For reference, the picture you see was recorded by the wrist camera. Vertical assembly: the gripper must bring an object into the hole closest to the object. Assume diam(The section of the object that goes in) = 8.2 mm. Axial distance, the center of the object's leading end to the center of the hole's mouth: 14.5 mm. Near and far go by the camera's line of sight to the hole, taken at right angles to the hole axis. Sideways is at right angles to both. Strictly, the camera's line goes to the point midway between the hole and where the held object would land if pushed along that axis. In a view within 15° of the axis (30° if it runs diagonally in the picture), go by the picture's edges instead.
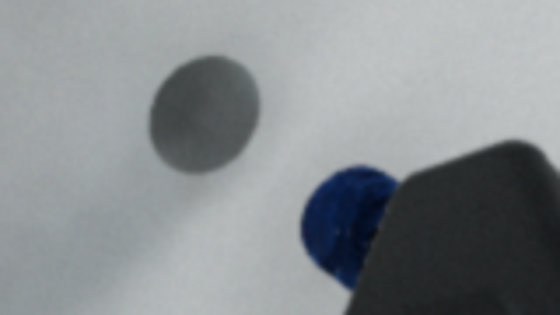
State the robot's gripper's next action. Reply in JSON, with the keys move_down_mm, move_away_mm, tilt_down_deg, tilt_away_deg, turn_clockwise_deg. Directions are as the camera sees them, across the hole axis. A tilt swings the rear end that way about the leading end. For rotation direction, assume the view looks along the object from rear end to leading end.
{"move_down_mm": -0.3, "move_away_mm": -5.1, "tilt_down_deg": 0, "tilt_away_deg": 8, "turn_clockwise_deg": 0}
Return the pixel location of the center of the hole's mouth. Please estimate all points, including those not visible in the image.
(206, 115)
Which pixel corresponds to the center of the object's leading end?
(350, 218)
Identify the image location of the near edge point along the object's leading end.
(307, 189)
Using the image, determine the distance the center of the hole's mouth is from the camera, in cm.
15.6 cm
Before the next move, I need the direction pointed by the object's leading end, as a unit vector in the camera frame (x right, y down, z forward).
[-0.46, -0.28, 0.85]
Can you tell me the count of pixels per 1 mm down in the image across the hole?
13.6
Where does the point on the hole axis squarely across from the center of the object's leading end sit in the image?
(304, 182)
